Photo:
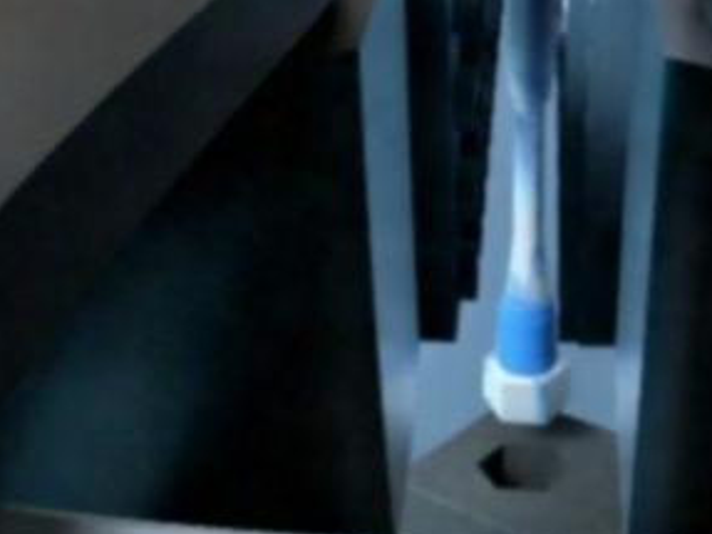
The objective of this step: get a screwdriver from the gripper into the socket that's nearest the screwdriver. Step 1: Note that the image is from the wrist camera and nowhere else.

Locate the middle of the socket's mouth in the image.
(523, 466)
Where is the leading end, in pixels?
(526, 401)
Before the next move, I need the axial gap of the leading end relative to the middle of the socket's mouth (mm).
4.3 mm
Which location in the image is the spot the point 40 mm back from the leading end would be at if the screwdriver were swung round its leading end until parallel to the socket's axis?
(532, 57)
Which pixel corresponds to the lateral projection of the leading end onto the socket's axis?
(524, 434)
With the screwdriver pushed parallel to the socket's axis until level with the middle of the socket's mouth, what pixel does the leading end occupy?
(526, 433)
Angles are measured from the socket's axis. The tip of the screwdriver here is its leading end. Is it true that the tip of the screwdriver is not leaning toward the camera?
Yes
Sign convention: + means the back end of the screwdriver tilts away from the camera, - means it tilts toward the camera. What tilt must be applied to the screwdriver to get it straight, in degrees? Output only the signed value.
+8
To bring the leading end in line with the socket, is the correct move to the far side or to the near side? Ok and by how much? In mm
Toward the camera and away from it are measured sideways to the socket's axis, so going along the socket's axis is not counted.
near side, 6.9 mm
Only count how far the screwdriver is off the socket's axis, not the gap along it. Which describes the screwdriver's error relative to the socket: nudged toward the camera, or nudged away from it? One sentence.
It's nudged away from the camera.
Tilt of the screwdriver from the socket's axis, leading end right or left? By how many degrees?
0°
